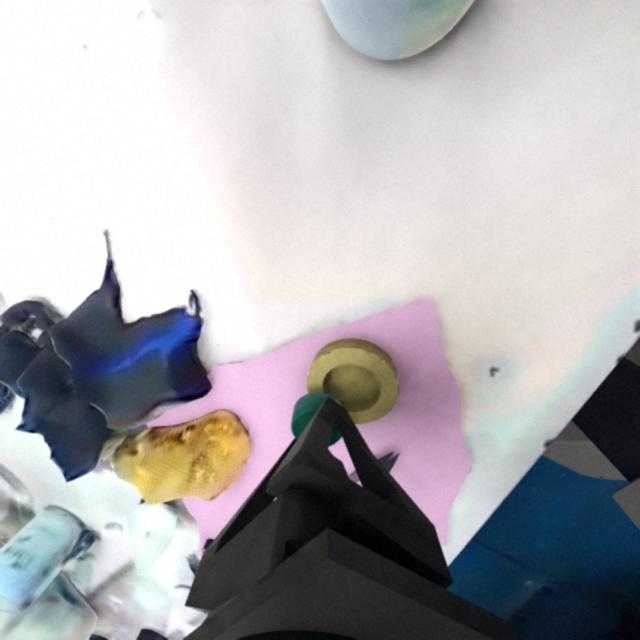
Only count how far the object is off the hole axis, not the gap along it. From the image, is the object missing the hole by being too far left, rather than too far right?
Yes
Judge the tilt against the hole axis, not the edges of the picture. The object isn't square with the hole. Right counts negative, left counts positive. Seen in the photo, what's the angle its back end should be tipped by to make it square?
8°
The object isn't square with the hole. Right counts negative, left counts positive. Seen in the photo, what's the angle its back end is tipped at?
-8°
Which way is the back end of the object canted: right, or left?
It's canted right.
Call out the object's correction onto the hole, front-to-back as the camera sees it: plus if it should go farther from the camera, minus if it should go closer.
-21.1 mm
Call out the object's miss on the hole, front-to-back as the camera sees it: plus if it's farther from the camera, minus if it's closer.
+21.1 mm
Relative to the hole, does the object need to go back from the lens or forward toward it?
Forward toward the lens, 21.1 mm.
